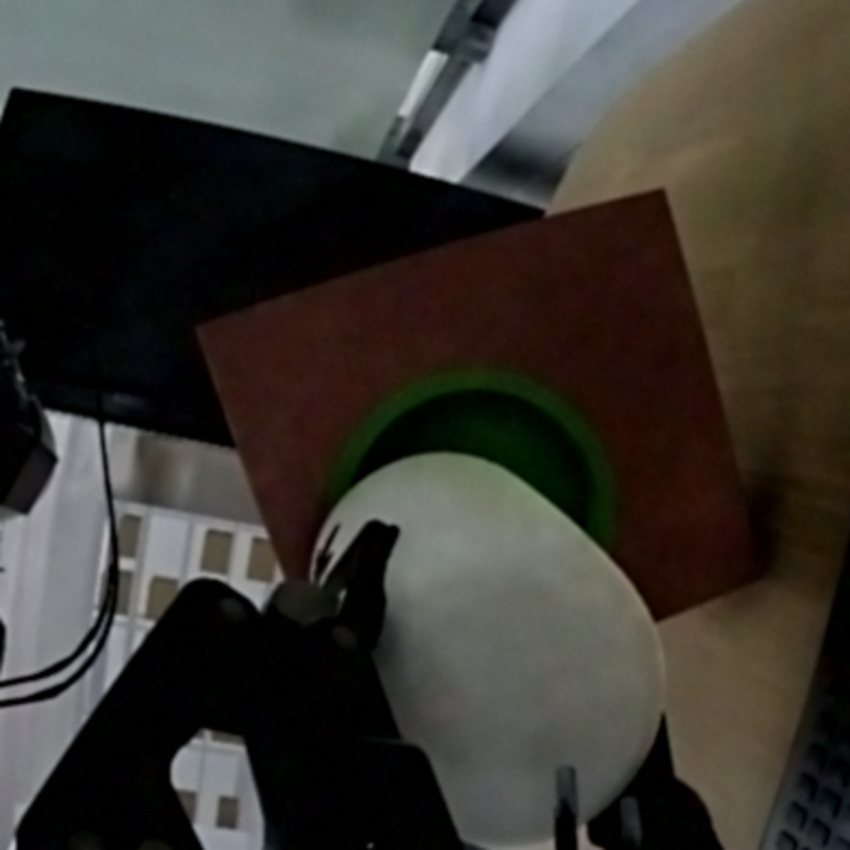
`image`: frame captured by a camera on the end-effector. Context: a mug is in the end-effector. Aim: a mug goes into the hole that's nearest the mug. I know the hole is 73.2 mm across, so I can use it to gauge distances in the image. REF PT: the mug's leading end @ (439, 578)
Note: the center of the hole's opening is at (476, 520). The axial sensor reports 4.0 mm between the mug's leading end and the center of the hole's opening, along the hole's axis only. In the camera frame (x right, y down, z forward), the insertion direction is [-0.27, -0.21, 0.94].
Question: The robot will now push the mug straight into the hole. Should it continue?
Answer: No. Tilt the mug's rear end 2.0 degrees right and 2.4 degrees up in the image, pivoting on its leading end. Move the mug 11.6 mm right and 15.2 mm up in the image. Then slide it straight in.
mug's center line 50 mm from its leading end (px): (470, 640)
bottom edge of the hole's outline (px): (478, 644)
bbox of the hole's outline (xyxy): [346, 389, 599, 644]
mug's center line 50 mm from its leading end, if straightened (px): (477, 631)
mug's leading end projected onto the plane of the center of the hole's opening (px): (436, 575)
